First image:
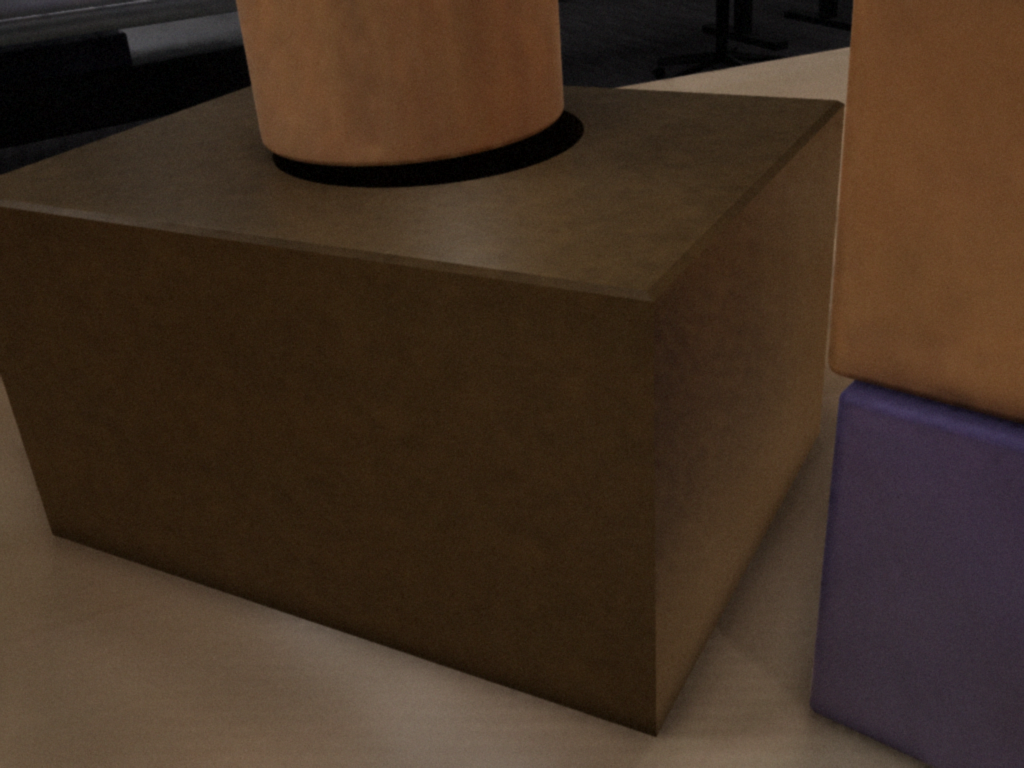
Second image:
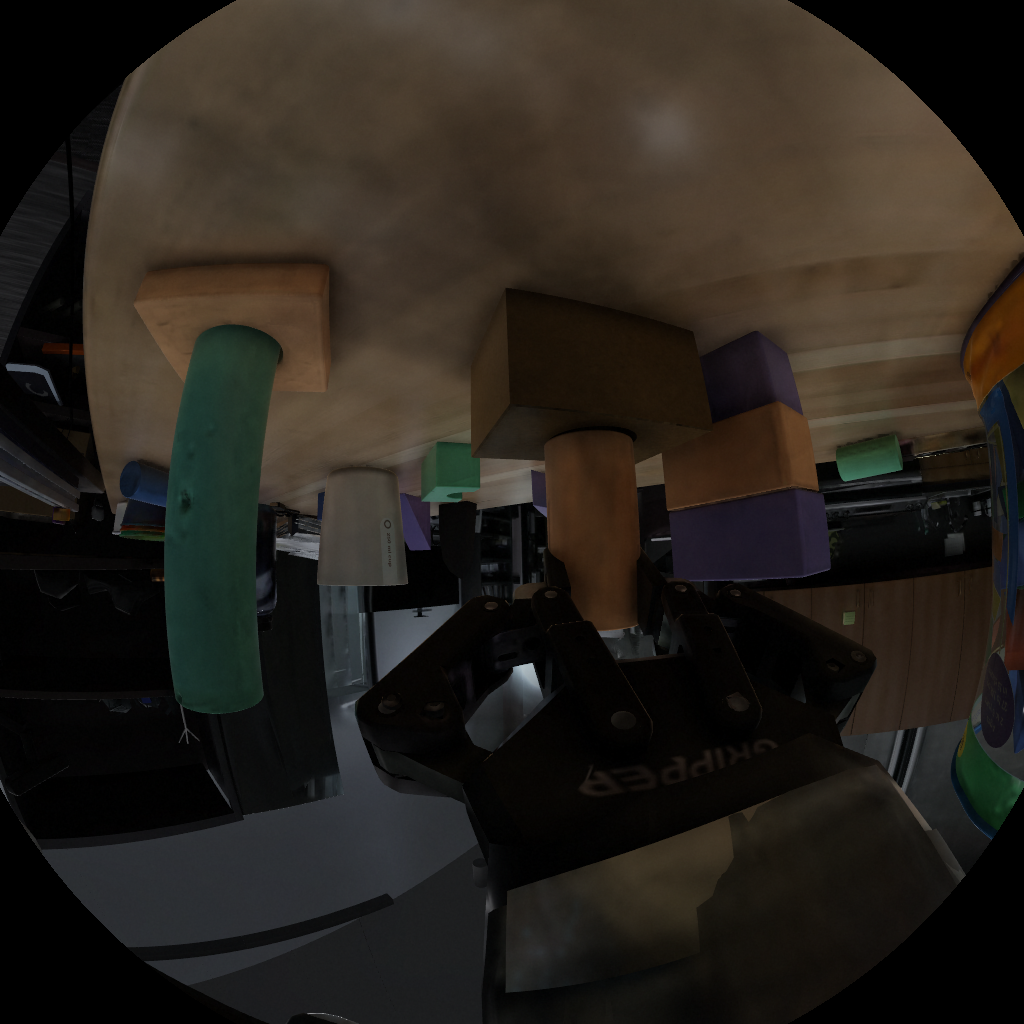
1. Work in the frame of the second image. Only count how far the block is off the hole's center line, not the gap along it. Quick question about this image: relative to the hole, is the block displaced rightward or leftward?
It's displaced leftward.

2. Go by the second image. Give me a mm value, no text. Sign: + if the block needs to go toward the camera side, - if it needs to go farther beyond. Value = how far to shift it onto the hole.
-2

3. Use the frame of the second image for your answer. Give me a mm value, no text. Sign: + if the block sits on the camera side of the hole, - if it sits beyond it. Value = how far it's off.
2

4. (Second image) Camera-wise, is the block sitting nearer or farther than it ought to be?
nearer
